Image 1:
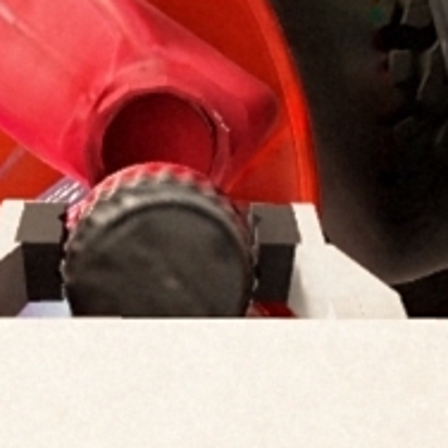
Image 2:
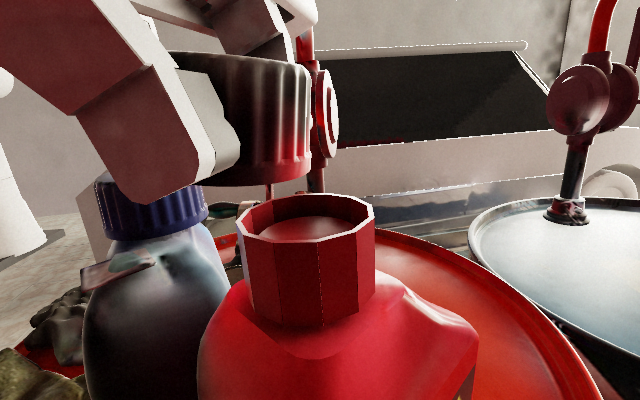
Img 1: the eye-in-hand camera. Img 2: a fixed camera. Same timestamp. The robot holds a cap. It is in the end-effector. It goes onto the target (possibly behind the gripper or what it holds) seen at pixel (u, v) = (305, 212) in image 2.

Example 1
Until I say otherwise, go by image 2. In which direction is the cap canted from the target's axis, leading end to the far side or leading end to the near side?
Far side
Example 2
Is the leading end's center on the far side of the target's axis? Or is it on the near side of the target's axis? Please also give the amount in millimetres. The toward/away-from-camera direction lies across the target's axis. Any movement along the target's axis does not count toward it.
Far side, 8 mm
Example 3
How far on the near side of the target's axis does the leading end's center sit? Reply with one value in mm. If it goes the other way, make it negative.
-8
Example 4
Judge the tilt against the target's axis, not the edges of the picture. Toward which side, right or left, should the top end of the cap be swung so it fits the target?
left
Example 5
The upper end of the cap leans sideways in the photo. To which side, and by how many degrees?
Right, 7°
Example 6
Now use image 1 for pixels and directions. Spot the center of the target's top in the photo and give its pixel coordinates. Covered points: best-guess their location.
(157, 159)
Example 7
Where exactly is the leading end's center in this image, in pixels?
(158, 253)
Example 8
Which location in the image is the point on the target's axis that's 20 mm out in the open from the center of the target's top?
(158, 178)
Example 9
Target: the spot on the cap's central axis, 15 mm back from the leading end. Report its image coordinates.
(159, 267)
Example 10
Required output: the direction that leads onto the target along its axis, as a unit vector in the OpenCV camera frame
[-0.05, -0.25, 0.97]
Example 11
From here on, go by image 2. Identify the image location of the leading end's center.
(231, 163)
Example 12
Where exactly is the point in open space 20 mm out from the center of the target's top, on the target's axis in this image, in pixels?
(299, 141)
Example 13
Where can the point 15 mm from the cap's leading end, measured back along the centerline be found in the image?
(230, 107)
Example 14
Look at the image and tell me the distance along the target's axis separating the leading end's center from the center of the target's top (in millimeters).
15 mm
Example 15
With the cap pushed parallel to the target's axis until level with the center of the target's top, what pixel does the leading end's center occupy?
(239, 212)
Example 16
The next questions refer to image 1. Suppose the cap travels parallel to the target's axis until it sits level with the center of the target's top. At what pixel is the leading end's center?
(157, 234)
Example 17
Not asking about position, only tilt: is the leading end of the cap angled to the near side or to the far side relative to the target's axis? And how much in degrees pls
Far side, 8°
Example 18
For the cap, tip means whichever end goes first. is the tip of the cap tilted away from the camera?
yes
